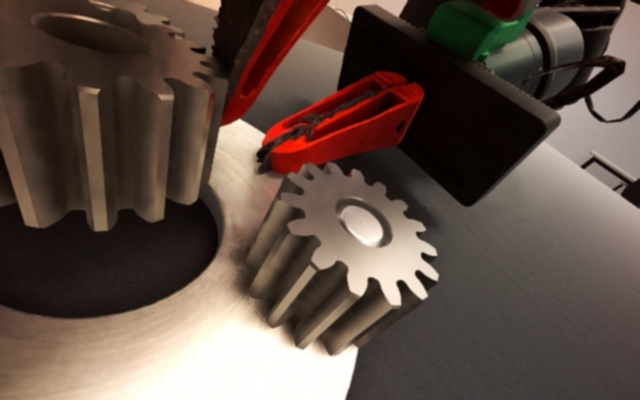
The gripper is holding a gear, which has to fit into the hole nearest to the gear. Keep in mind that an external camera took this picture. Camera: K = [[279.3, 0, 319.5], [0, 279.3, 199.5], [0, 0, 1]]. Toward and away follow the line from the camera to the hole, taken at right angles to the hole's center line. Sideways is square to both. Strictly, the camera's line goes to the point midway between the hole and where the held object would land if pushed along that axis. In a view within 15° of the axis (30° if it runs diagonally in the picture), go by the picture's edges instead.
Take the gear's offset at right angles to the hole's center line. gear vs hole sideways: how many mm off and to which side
1.6 mm, left
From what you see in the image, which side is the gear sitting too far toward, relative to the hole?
The left
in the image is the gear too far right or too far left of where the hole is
too far left
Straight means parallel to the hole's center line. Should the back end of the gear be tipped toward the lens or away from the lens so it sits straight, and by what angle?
Toward the lens, 5°
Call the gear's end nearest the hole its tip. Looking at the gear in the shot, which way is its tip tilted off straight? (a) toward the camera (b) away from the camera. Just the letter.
a
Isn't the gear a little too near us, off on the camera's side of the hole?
No
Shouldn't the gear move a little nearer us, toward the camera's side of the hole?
Yes
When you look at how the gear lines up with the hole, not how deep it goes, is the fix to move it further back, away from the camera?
No
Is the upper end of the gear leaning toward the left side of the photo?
Yes
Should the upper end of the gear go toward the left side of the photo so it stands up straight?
No
